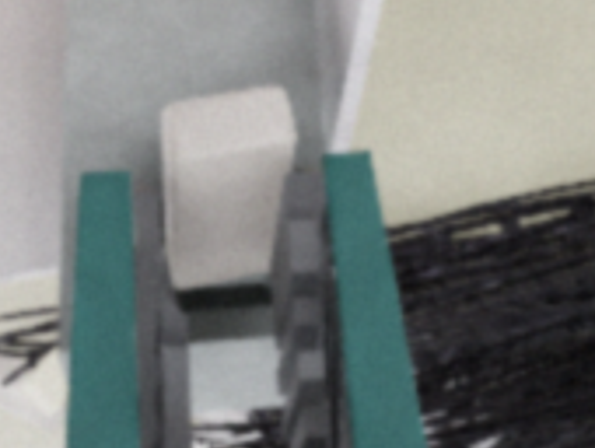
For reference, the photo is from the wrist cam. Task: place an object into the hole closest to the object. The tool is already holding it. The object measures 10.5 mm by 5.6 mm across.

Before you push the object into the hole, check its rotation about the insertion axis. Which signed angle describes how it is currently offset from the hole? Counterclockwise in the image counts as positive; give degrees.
+9°
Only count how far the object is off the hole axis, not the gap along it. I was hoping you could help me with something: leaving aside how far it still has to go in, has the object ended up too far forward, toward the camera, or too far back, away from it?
back
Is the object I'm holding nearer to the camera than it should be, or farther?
It's farther than it should be.
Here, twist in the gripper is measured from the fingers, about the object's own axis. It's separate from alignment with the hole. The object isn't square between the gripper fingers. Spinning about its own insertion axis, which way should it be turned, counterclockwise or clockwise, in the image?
clockwise
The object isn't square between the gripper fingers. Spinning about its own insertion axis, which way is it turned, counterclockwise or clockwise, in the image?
counterclockwise
